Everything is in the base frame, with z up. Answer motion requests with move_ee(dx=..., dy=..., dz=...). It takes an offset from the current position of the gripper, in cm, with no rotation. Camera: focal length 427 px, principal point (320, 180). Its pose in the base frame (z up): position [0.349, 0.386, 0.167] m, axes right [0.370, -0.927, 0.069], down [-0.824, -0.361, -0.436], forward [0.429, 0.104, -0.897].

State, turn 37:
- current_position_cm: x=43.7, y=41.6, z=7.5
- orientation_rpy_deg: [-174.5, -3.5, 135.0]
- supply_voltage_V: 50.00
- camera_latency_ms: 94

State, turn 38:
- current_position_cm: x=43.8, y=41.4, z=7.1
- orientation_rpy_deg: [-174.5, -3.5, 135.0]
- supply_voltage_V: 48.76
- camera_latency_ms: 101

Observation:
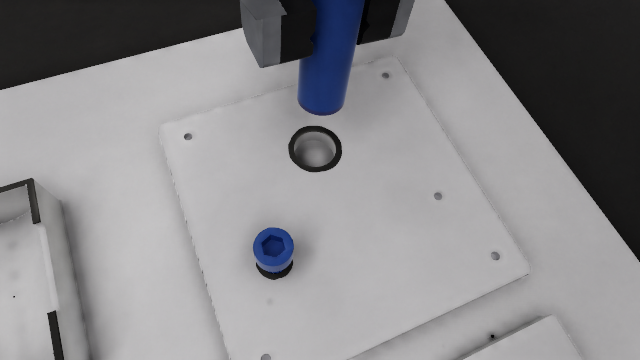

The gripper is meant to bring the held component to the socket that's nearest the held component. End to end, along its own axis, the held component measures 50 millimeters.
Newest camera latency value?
101 ms
